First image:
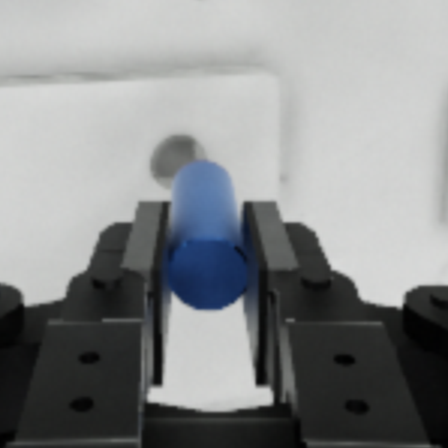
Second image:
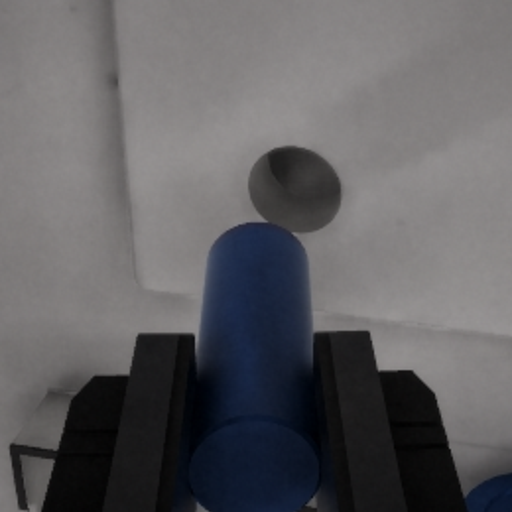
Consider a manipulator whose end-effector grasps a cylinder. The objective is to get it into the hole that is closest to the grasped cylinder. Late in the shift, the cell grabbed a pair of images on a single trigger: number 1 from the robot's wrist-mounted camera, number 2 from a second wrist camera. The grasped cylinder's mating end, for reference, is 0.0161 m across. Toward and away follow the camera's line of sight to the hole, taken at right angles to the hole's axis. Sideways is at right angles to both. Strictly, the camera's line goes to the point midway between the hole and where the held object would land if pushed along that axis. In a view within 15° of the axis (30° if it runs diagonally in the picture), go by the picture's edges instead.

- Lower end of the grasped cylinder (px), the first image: (202, 189)
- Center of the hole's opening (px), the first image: (178, 163)
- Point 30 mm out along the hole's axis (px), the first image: (207, 193)
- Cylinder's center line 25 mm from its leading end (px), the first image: (203, 226)
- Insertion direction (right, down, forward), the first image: [-0.23, -0.25, 0.94]
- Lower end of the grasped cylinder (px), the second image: (257, 266)
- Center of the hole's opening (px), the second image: (294, 191)
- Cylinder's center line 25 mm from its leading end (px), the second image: (258, 353)
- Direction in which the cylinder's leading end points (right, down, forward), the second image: [-0.06, -0.47, 0.88]
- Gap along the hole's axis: 27 mm
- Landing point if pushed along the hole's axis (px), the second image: (296, 192)
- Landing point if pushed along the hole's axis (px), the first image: (177, 162)
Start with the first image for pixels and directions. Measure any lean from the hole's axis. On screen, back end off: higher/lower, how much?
Lower, 2°
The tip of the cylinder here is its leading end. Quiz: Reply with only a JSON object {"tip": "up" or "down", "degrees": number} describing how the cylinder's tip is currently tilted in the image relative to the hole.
{"tip": "up", "degrees": 2}
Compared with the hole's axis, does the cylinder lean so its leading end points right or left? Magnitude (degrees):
15° right
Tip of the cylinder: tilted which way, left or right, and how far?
15° to the right
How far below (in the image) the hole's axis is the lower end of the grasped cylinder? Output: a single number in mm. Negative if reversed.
0
